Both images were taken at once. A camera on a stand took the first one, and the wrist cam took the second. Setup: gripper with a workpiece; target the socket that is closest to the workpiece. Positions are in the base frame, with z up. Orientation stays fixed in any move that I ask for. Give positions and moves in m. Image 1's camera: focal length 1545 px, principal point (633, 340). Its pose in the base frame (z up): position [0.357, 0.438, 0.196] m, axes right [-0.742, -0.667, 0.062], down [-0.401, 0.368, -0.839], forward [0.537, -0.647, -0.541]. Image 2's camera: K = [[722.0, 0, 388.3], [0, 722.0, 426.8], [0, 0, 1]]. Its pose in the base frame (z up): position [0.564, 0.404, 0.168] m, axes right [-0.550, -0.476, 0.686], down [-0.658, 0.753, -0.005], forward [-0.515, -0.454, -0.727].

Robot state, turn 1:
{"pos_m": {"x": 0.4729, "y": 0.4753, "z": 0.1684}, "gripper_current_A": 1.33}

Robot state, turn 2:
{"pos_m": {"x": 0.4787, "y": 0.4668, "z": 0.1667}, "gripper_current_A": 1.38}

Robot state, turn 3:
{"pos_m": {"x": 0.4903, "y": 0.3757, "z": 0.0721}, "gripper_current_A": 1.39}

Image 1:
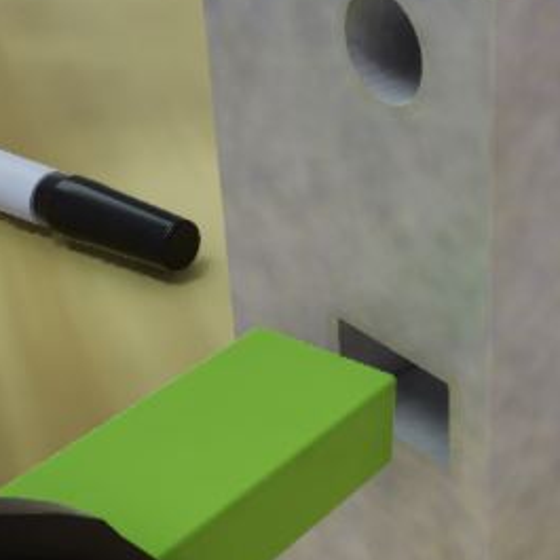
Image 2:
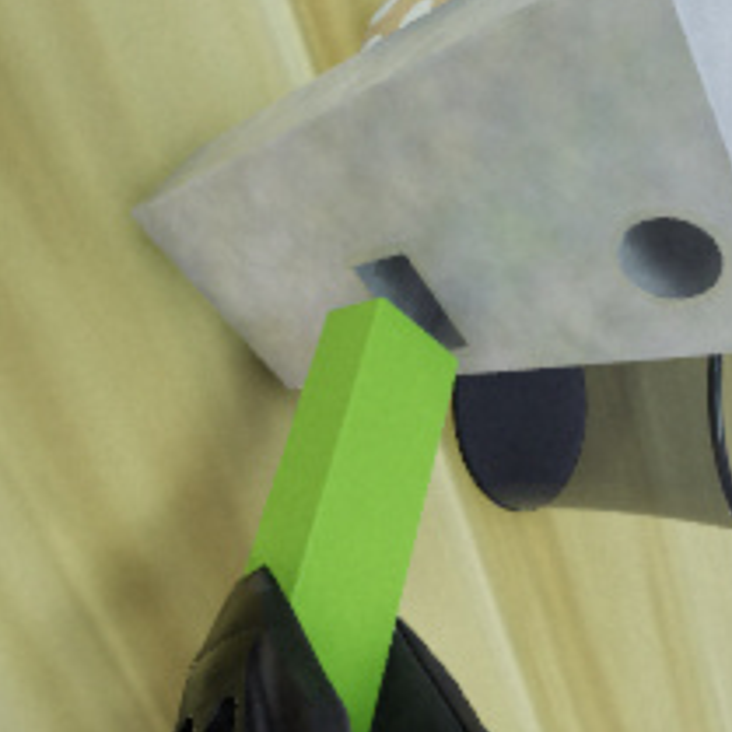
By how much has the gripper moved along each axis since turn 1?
{"x": 0.0174, "y": -0.0996, "z": -0.0963}
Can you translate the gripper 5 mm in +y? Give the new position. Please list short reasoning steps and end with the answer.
Now at {"x": 0.4903, "y": 0.3757, "z": 0.0721}
Move by {"x": 0.0000, "y": 0.0050, "z": 0.0000}
x: 0.4903 + 0.0000 = 0.4903
y: 0.3757 + 0.0050 = 0.3807
z: 0.0721 + 0.0000 = 0.0721
Answer: {"x": 0.4903, "y": 0.3807, "z": 0.0721}
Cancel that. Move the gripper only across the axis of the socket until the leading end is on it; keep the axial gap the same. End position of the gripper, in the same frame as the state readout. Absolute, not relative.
{"x": 0.4884, "y": 0.3757, "z": 0.0679}
